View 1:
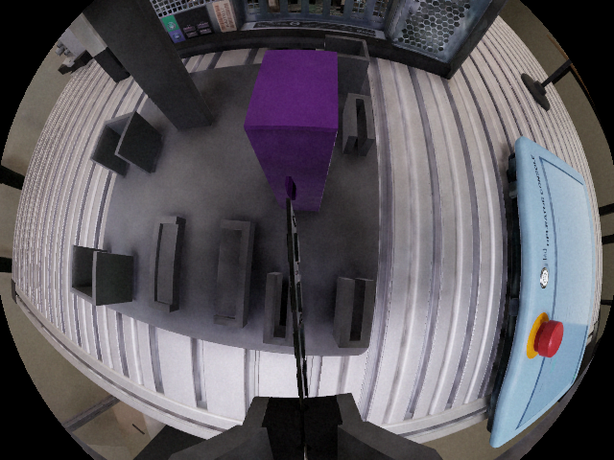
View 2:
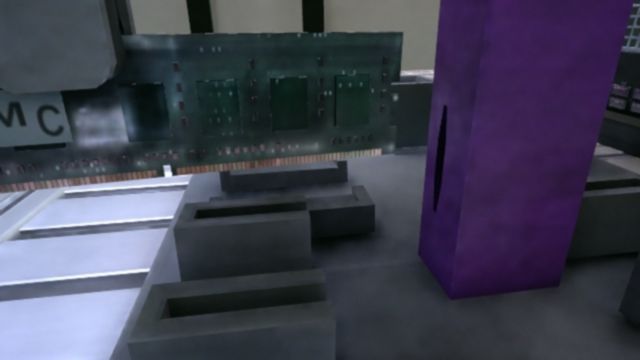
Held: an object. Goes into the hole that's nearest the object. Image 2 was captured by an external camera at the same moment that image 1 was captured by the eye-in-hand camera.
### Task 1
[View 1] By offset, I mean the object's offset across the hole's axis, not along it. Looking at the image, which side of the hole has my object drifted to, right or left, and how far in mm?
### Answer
Right, 0.9 mm
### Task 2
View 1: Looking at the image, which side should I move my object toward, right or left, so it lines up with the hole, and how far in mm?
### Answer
Left, 0.9 mm
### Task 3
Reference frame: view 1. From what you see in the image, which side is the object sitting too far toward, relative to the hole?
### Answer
The right
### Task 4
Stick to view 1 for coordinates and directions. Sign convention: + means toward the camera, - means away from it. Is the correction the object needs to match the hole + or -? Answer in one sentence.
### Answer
The correction is -.
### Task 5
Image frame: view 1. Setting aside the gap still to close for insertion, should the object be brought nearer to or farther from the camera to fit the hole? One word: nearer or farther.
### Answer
farther
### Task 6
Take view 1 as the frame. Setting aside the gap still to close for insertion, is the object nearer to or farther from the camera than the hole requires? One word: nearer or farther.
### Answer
nearer
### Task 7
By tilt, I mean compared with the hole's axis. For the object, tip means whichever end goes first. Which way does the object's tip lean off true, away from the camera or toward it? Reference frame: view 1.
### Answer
Away
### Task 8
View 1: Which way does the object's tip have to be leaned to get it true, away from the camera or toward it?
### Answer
Toward
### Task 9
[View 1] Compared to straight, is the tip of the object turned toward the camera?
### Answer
No
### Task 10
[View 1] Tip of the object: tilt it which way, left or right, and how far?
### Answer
8° to the right
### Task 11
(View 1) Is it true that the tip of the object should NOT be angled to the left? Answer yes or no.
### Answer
yes
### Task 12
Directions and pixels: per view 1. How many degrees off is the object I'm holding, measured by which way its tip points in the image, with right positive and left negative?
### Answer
-8°
